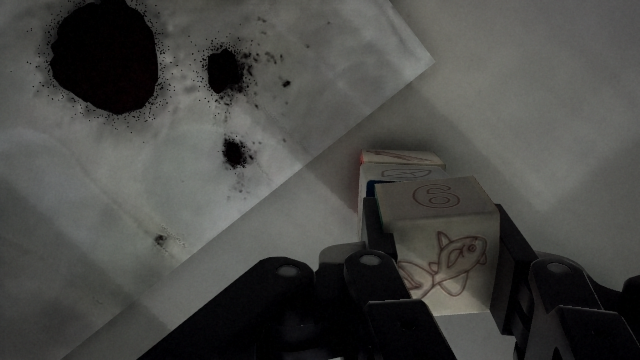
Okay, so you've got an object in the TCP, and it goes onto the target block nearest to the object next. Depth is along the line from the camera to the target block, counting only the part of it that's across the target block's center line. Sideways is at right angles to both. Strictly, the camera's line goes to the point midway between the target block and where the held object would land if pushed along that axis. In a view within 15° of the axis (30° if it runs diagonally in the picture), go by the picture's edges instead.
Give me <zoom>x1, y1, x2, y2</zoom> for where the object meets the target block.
<zoom>310, 100, 550, 340</zoom>
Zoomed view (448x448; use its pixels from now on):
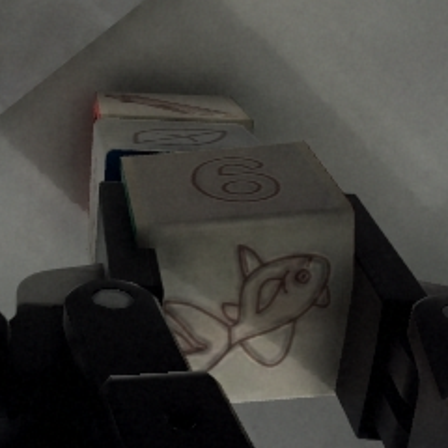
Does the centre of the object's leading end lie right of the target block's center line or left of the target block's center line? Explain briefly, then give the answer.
Leading end at [214, 230], target block at [188, 237]
Gap along the axis ≈ 1.8 mm
Pushed straight on, it lands at [212, 227]
Its miss has a component of 26.0 px right
Scale that way ≈ 5.92 px/mm
Offset = 26.0 / 5.92 = 4.4 mm
Final answer: right
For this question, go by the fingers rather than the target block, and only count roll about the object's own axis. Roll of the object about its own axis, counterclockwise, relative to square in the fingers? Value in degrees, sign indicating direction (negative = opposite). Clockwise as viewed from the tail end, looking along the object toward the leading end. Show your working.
Across its leading end, its midline runs from [125, 237] to [303, 222]
Square in the fingers, that would run from [125, 226] to [302, 233]
So it's rolled about 8° counterclockwise
Final answer: +8
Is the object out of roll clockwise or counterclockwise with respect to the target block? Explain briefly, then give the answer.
Across its leading end, its midline runs from [125, 237] to [303, 222]
Matched to the target block, that would run from [125, 226] to [302, 234]
So it's rolled about 8° counterclockwise
Final answer: counterclockwise
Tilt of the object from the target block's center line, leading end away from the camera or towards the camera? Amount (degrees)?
towards, 6°
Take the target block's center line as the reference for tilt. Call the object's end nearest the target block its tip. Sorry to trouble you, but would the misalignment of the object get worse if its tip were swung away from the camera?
No
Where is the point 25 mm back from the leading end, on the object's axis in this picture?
[241, 298]
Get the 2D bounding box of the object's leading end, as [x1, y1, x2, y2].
[119, 139, 304, 315]
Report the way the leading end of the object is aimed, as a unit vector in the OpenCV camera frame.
[0.01, -0.33, 0.94]
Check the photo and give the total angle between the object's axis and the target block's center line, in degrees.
7°
